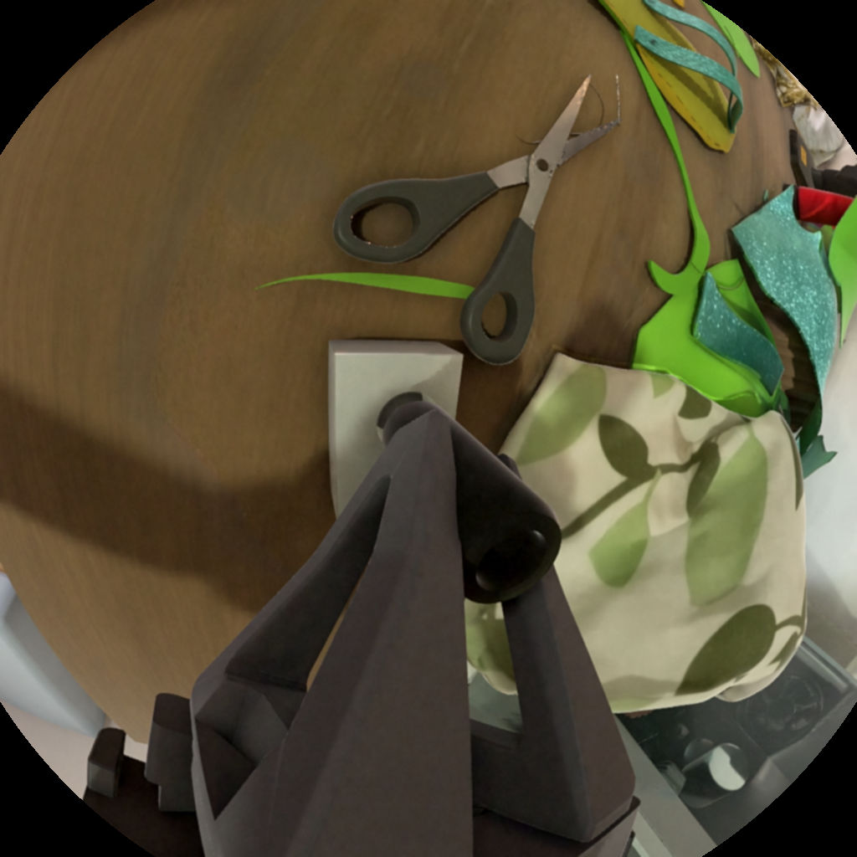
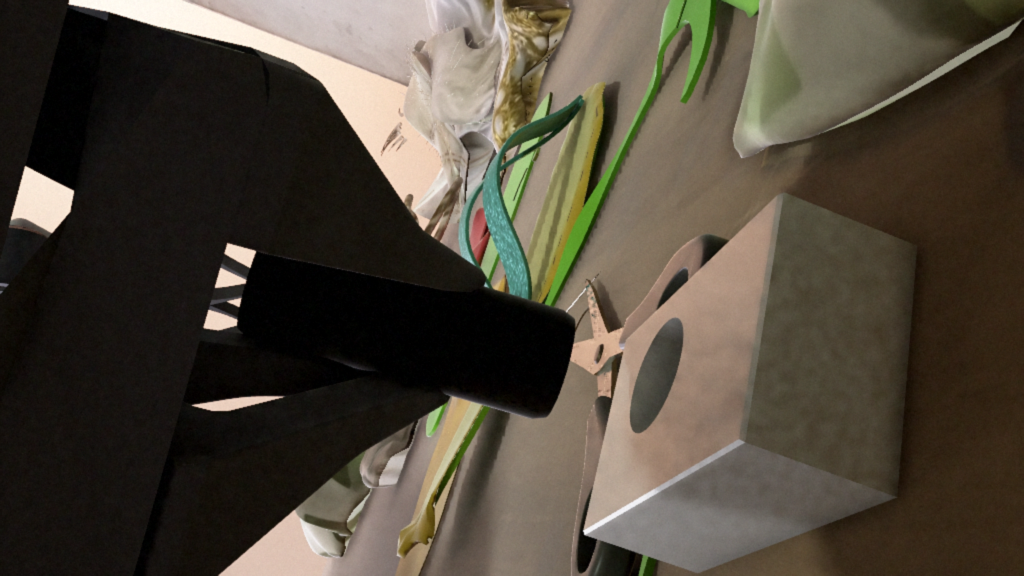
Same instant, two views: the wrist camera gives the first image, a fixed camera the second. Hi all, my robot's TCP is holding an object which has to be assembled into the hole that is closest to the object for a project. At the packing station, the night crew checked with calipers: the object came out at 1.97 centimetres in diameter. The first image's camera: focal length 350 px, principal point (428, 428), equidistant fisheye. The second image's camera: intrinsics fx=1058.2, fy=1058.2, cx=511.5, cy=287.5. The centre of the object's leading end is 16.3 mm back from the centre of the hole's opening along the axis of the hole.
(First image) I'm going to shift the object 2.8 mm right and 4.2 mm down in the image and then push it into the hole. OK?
No. Swing the object's tail end 2° right and 4° down in the image, pivoting on its leading end. Then make that move, and guide it straight in.
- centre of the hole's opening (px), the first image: (409, 423)
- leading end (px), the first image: (415, 433)
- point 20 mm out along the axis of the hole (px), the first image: (429, 451)
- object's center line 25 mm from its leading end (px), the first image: (446, 474)
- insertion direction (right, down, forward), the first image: [-0.33, -0.40, 0.86]
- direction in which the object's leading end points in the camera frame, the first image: [-0.30, -0.34, 0.89]
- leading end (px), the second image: (558, 367)
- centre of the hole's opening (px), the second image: (655, 375)
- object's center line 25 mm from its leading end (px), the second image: (420, 327)
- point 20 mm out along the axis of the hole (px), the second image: (550, 336)
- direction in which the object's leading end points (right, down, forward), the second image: [0.95, 0.28, 0.11]
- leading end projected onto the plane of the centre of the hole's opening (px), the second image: (643, 398)
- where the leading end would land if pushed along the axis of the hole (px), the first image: (400, 412)

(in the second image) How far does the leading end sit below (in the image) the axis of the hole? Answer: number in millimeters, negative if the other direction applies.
4.6

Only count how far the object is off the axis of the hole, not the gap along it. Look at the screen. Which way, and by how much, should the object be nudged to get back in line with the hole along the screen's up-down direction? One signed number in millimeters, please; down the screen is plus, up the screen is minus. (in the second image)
-4.6 mm

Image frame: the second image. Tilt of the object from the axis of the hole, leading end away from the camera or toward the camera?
toward
